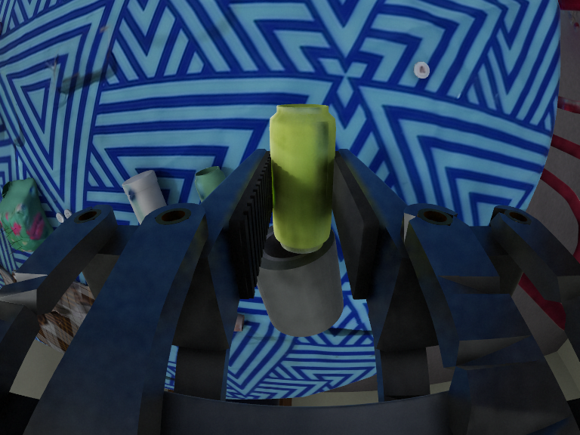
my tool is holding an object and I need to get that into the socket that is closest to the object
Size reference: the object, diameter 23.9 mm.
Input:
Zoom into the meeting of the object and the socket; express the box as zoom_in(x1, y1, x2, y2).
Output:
zoom_in(170, 50, 440, 320)
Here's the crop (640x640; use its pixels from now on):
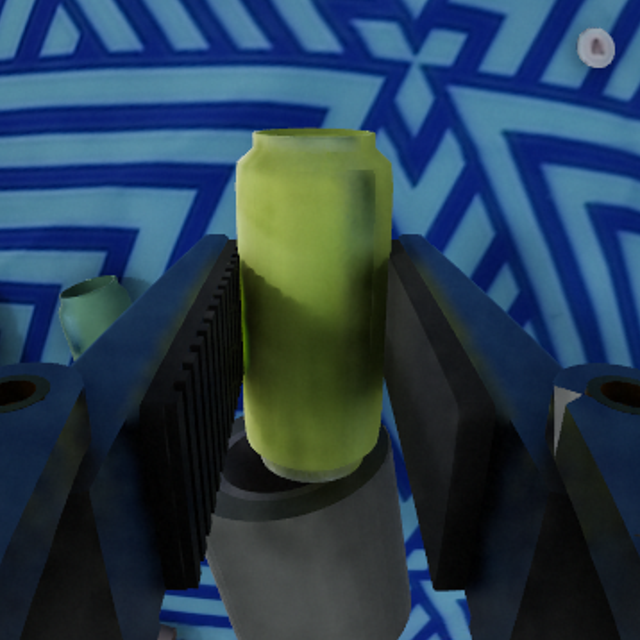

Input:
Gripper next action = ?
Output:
Swing the object's back end 11° left, pivoting on its leading end. Move the object 5.2 mm left and 6.5 mm away from the camera. Then guide it straight in.
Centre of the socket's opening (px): (283, 453)
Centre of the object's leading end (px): (312, 453)
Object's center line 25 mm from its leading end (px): (313, 324)
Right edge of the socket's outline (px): (346, 439)
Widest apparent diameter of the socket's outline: 129 px
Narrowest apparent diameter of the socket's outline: 68 px
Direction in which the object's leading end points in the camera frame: [0.01, 0.89, 0.47]
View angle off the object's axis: 57°
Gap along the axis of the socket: 2.7 mm
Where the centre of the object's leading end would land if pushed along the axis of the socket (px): (314, 465)
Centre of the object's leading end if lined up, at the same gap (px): (280, 442)
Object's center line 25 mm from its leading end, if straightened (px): (284, 326)
